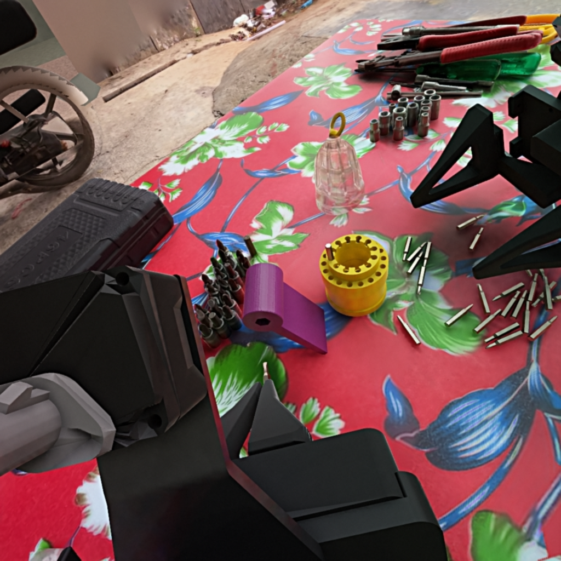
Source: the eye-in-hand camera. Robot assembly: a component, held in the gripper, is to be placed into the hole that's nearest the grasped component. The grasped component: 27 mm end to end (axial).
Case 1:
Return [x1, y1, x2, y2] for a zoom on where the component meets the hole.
[200, 290, 320, 410]
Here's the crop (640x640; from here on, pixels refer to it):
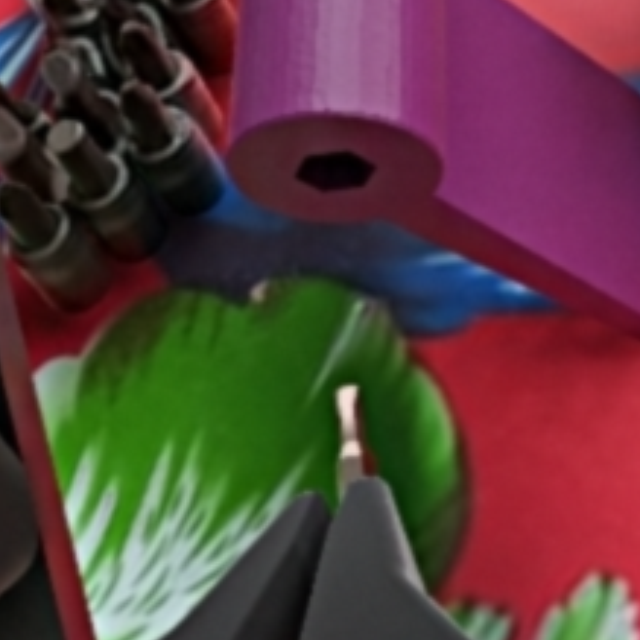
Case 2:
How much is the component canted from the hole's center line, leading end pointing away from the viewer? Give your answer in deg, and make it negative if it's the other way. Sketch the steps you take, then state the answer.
If it were straight, the component would be seen about 67° from end-on
It's seen about 62° from end-on
Its tail end leans 67 - 62 = 5° toward the viewer, so its leading end points away from the viewer
Answer: 5
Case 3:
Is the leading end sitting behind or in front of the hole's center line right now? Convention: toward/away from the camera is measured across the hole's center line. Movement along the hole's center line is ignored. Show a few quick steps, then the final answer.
Leading end at (346, 388), hole at (335, 171)
Gap along the axis ≈ 29.2 mm
Pushed straight in, it lands at (354, 158)
Its miss has a component of 14.2 px toward the viewer
Scale that way ≈ 4.17 px/mm
Offset = 14.2 / 4.17 = 3.4 mm
Answer: in front
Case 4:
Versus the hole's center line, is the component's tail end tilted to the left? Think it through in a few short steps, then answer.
Leading end at (346, 388)
10 mm back along its center line: (356, 472)
If it were straight, that would be at (343, 476)
The difference has a component of 12.9 px to the right
At about 9.37 px/mm, that's 12.9 / 9.37 = 1.4 mm
Its tail end leans asin(1.4 / 10) = 8° that way, so its leading end points to the left
Answer: no
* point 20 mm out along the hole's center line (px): (328, 324)
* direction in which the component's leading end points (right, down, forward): [-0.14, -0.74, 0.66]
